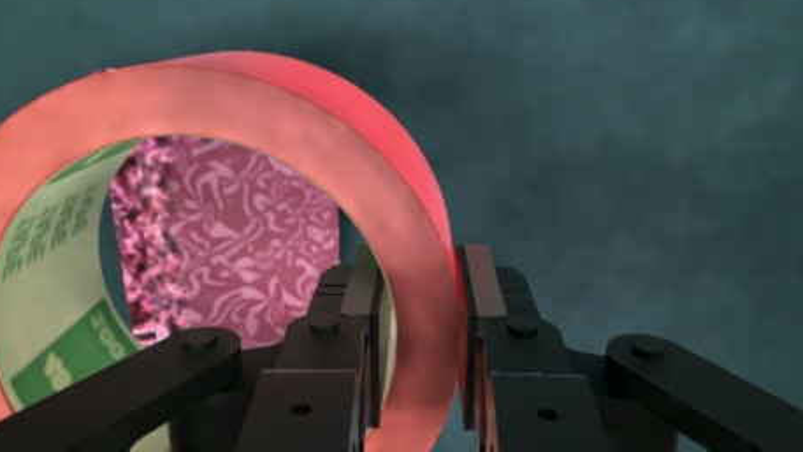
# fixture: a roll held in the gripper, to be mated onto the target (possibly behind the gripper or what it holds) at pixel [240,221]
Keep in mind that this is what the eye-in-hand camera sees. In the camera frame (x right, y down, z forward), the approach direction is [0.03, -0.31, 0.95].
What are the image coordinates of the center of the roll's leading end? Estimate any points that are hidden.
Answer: (250, 256)
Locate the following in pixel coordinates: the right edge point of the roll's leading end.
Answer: (451, 257)
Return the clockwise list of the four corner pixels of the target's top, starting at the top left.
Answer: (123, 70), (335, 71), (343, 356), (156, 352)
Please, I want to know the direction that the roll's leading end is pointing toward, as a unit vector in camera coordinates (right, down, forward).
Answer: [0.02, -0.24, 0.97]
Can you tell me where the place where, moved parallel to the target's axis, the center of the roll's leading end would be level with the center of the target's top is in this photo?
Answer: (275, 215)
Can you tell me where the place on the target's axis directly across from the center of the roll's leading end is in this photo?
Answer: (210, 262)
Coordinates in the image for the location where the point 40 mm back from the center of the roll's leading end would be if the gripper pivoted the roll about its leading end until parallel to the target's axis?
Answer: (203, 334)
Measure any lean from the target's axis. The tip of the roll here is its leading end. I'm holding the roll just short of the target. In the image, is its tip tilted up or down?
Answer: Down
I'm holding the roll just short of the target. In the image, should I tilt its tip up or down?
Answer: Up
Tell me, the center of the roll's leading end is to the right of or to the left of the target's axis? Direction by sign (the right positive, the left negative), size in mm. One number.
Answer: 10.3
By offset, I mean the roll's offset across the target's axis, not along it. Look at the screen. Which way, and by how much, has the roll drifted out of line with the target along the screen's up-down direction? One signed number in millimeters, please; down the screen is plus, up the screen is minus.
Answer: -2.0 mm
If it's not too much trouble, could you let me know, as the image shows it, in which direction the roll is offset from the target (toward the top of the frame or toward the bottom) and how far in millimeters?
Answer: Toward the top of the frame, 2.0 mm
